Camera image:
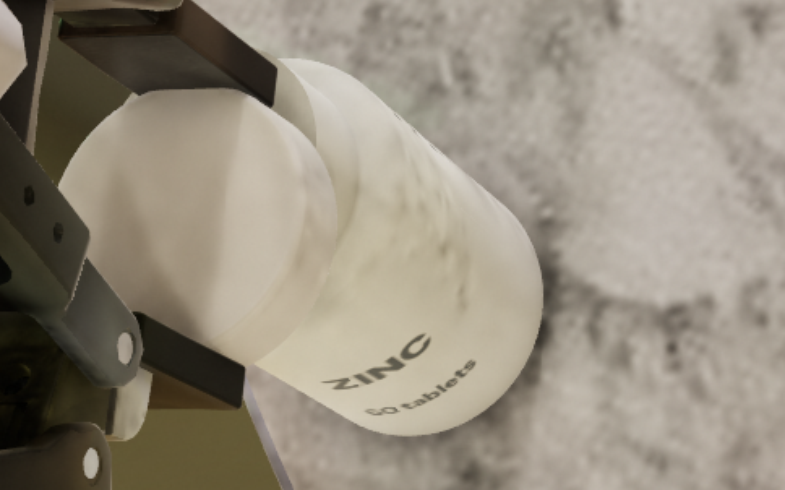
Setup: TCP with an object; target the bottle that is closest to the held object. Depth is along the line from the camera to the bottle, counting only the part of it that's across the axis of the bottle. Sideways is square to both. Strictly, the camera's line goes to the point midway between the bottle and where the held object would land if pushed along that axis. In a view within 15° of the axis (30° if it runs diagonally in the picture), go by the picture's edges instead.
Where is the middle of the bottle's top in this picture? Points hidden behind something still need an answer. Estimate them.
[206, 157]
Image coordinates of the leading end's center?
[207, 240]
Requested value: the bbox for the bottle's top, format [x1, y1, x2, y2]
[100, 43, 316, 273]
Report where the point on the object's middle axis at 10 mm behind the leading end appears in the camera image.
[179, 222]
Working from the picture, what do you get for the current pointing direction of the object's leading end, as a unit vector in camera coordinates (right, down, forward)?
[0.44, 0.31, 0.84]
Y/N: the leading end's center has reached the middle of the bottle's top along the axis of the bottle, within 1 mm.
No
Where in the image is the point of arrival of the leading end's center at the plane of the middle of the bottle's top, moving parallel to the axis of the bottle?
[220, 249]
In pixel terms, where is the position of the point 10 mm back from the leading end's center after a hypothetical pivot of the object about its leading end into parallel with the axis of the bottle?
[179, 222]
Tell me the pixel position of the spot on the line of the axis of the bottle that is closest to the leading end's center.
[193, 148]
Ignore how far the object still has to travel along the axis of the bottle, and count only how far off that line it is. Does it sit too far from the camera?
No.
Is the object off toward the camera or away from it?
toward
